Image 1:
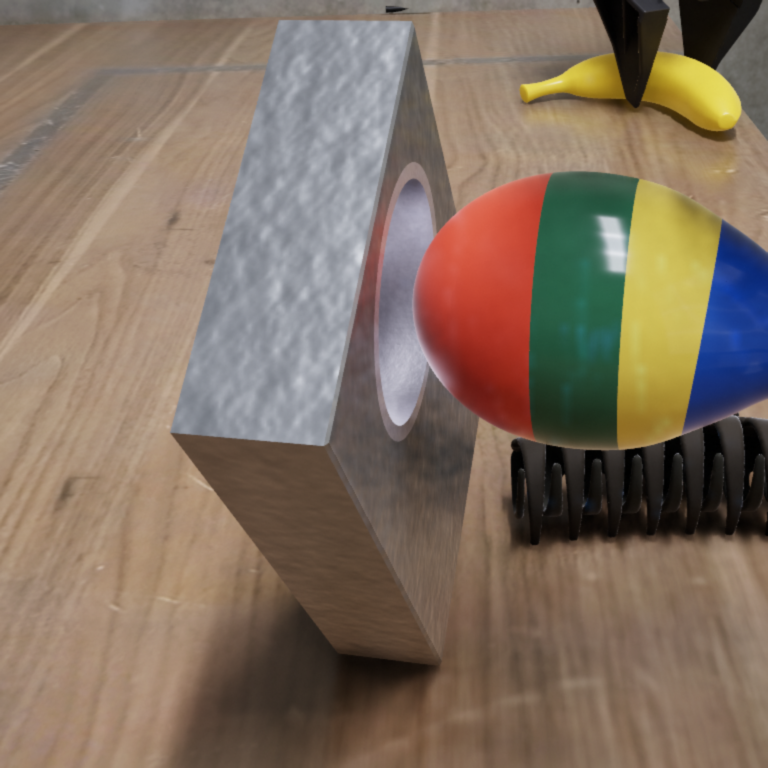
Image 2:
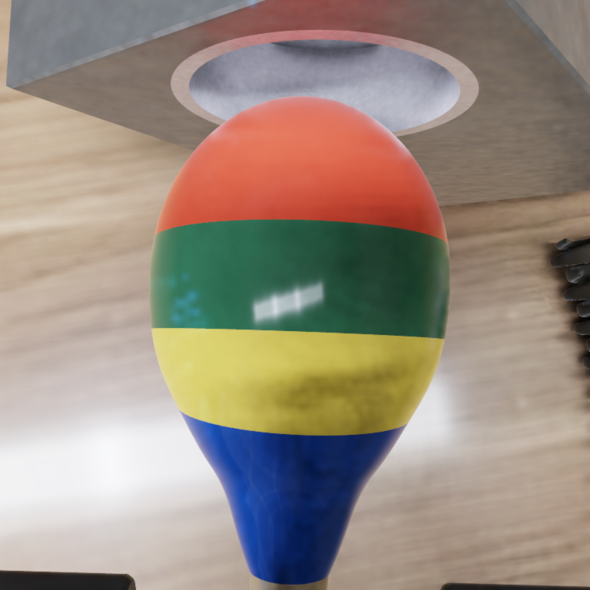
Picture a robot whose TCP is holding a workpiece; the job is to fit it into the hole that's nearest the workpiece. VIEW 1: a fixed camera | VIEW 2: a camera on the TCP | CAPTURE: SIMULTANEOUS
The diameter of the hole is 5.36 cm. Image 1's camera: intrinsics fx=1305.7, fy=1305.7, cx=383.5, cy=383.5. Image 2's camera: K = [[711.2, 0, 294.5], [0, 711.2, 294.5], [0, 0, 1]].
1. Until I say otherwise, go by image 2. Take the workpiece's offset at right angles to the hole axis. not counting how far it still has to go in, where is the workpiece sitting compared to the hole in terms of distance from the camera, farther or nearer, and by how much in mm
nearer, 4.2 mm
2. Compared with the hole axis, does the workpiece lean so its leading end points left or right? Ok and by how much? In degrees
0°
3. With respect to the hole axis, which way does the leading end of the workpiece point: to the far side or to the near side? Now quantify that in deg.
3° to the near side
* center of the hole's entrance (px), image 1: (409, 302)
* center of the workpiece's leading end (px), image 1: (415, 291)
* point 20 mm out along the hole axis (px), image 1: (500, 308)
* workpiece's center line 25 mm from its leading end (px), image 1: (531, 305)
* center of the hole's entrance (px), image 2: (323, 97)
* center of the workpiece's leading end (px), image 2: (306, 100)
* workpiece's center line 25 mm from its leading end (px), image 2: (301, 228)
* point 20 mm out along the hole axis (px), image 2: (320, 195)
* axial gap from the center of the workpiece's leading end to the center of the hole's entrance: 2.3 mm
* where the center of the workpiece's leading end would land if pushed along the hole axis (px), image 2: (306, 89)
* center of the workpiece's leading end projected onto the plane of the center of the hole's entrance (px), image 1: (404, 291)
